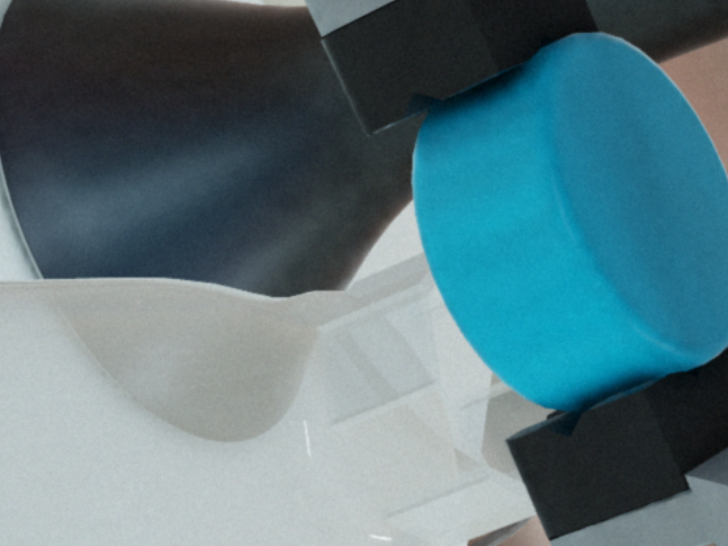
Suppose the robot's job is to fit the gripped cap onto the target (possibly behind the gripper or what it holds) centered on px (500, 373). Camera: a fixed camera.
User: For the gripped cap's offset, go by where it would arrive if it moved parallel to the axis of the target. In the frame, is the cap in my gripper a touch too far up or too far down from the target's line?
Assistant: up

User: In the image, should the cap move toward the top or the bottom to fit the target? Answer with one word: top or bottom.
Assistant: bottom

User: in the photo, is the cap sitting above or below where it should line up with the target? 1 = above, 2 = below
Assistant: 1

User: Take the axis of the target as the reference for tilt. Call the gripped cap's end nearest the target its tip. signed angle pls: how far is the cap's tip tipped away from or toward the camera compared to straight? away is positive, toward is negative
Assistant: +5°
